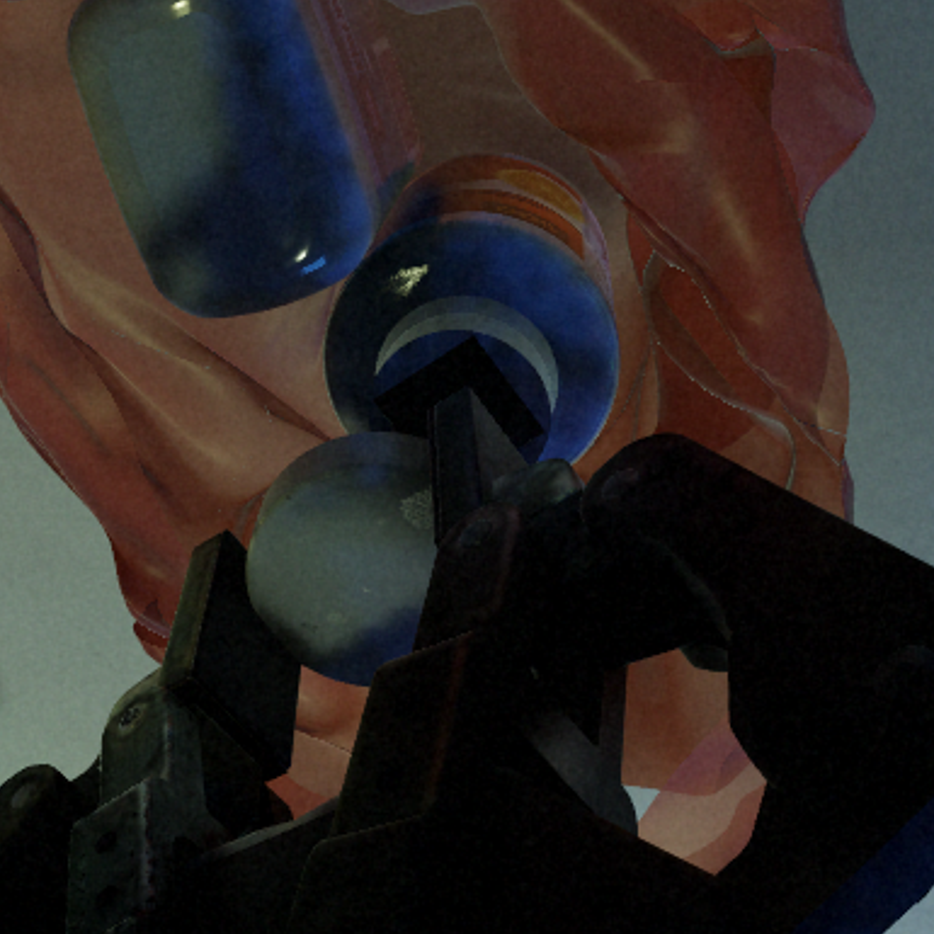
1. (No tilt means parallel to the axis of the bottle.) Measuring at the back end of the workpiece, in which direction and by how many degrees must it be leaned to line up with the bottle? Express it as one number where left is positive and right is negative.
+5°

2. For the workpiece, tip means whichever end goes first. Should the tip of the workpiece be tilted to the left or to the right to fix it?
The tip should be tilted to the right.

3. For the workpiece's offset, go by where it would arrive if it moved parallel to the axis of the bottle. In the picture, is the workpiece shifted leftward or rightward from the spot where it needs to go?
It's shifted leftward.

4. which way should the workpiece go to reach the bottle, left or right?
right

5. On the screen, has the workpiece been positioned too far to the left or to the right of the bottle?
It has been positioned too far to the left.

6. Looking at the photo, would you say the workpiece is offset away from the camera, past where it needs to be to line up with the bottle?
Yes

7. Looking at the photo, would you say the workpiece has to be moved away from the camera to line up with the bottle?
No
